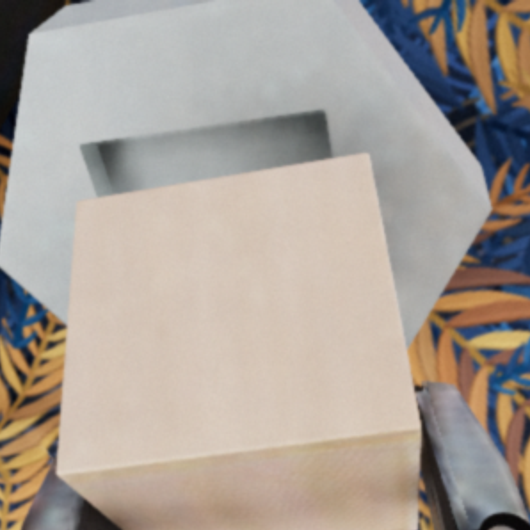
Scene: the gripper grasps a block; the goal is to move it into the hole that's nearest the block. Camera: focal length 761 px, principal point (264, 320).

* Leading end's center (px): (246, 261)
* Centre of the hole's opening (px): (226, 239)
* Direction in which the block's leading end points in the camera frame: [-0.07, -0.85, 0.52]
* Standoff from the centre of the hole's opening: 20.1 mm
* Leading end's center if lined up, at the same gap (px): (212, 282)
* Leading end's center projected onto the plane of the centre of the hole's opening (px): (258, 219)
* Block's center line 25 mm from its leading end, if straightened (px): (229, 326)

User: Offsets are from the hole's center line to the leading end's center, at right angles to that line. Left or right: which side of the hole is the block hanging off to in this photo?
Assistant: right

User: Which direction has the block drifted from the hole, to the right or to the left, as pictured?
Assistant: It has drifted to the right.

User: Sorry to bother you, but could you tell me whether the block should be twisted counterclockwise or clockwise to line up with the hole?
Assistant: Counterclockwise

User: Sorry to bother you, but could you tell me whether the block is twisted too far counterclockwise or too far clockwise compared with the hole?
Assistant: Clockwise

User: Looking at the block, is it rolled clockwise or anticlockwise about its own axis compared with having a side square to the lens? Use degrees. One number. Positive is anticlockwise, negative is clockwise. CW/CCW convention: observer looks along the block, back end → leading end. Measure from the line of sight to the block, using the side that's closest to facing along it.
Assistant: 8

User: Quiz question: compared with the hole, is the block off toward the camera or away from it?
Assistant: Toward it

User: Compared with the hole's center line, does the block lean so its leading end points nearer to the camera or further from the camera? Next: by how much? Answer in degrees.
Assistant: 19° nearer

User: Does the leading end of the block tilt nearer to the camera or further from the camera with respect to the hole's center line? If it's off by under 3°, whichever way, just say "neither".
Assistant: Nearer
